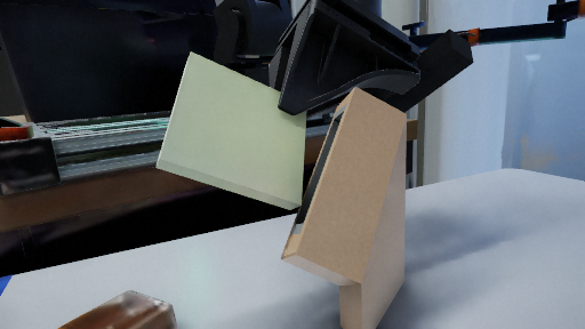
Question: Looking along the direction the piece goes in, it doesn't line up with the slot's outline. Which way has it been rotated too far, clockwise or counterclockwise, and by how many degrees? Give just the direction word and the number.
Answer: counterclockwise 10
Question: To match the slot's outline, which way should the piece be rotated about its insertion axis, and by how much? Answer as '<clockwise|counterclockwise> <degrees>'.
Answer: clockwise 10
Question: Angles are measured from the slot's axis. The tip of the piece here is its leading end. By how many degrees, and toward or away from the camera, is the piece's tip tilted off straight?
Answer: 13 degrees, away from the camera.
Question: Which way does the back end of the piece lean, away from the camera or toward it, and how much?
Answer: Toward the camera, 13 degrees.
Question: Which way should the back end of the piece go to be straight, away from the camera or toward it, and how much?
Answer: Away from the camera, 13 degrees.
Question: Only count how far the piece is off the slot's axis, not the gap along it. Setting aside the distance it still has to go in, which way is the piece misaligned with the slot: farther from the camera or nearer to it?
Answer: Farther
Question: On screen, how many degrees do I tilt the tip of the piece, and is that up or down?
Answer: 8°, down
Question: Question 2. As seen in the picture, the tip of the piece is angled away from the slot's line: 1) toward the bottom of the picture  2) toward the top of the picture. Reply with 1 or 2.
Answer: 2
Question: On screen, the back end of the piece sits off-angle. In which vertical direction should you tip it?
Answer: Up
